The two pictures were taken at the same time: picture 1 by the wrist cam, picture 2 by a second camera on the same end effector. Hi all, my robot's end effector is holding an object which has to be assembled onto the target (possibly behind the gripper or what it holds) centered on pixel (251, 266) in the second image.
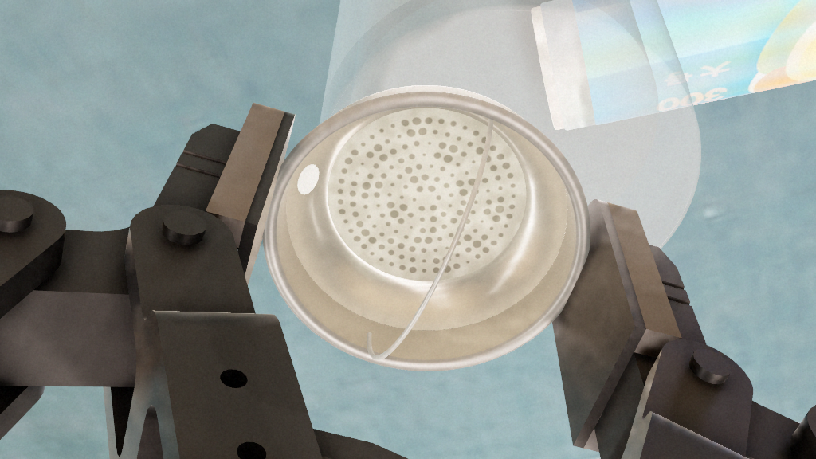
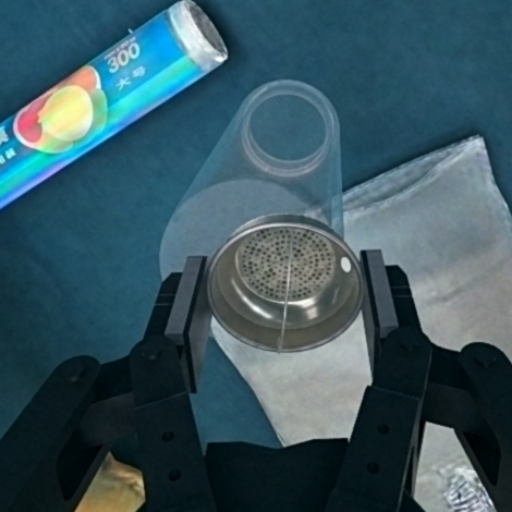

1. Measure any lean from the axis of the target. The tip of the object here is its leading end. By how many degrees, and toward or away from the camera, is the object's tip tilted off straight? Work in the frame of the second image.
7 degrees, toward the camera.
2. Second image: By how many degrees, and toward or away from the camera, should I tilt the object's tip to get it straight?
7 degrees, away from the camera.
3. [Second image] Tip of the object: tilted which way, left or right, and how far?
4° to the left
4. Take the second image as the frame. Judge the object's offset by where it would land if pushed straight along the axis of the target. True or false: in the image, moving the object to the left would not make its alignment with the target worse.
True
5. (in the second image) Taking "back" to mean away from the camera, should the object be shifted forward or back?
back
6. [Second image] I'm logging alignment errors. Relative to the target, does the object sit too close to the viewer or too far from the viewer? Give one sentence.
It sits too close to the viewer.
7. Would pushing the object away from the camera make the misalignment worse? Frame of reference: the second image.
No
